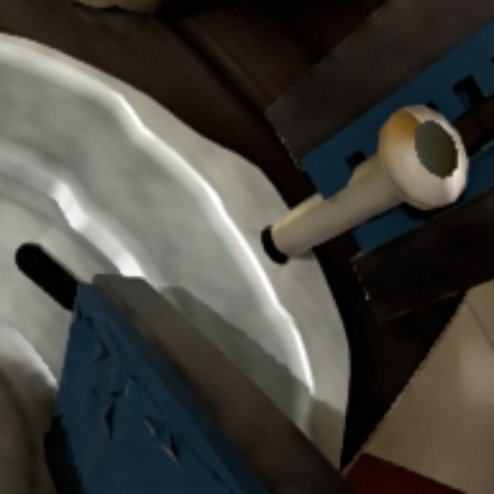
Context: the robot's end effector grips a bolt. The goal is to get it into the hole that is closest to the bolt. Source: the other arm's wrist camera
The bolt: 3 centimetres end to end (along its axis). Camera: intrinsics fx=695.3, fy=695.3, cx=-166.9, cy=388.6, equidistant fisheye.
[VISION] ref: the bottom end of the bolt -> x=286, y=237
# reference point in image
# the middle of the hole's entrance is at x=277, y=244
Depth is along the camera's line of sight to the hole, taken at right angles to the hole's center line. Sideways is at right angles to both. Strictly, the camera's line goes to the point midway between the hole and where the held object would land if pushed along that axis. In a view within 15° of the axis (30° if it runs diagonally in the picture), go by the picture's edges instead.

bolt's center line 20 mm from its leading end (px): x=372, y=187
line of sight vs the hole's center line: 43 degrees
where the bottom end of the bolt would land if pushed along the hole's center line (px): x=277, y=243

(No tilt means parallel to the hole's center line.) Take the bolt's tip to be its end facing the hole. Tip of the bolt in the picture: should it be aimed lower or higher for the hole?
lower

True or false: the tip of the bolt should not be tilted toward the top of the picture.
True

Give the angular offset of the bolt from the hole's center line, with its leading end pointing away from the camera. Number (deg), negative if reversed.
18

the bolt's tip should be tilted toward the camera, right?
yes
